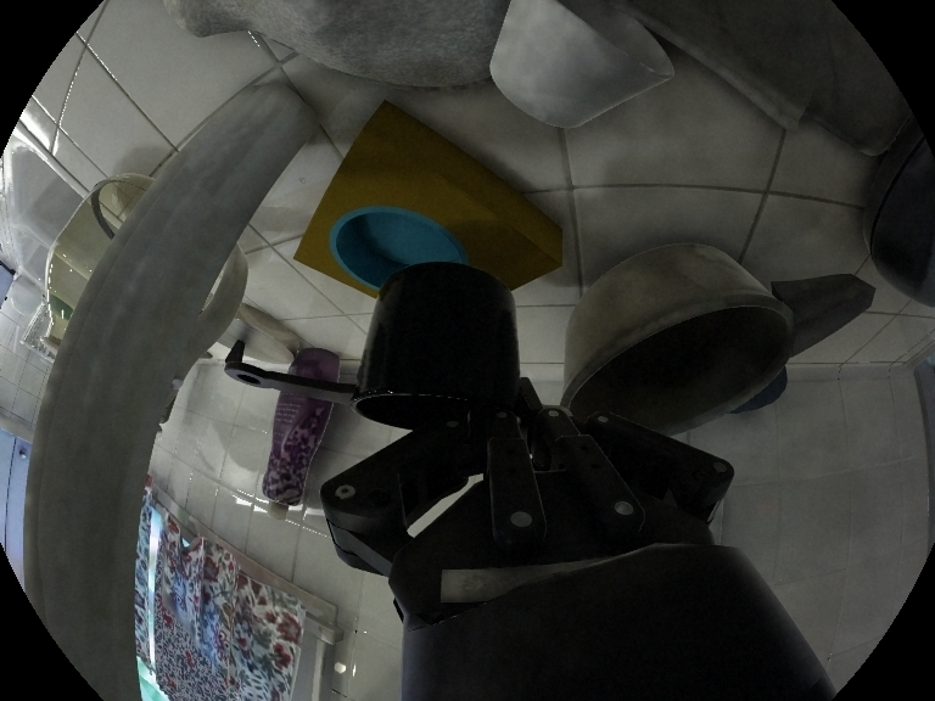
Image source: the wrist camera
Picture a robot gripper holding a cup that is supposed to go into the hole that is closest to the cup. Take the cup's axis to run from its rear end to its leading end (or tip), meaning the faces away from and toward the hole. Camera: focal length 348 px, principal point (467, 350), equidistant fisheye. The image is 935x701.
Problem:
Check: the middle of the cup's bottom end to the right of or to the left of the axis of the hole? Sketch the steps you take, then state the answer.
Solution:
Leading end at (447, 301), hole at (397, 259)
Gap along the axis ≈ 25.4 mm
Pushed straight in, it lands at (455, 263)
Its miss has a component of 57.0 px to the right
Scale that way ≈ 1.77 px/mm
Offset = 57.0 / 1.77 = 32.2 mm
=> right
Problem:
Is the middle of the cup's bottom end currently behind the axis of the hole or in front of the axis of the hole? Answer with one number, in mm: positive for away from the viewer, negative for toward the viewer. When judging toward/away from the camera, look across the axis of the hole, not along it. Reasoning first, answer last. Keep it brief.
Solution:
Leading end at (447, 301), hole at (397, 259)
Gap along the axis ≈ 25.4 mm
Pushed straight in, it lands at (455, 263)
Its miss has a component of 11.9 px toward the viewer
Scale that way ≈ 1.06 px/mm
Offset = 11.9 / 1.06 = 11.2 mm
=> -11.2
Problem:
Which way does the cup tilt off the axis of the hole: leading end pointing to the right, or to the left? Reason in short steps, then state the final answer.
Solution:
Leading end at (447, 301)
50 mm back along its center line: (438, 394)
If it were straight, that would be at (427, 393)
The difference has a component of 10.0 px to the right
At about 2.18 px/mm, that's 10.0 / 2.18 = 4.6 mm
Its rear end leans asin(4.6 / 50) = 5° that way, so its leading end points to the left
=> left
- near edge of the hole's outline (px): (405, 215)
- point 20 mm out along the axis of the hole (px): (388, 287)
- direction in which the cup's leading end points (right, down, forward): [0.06, -0.91, 0.41]
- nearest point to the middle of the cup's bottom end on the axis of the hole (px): (385, 295)
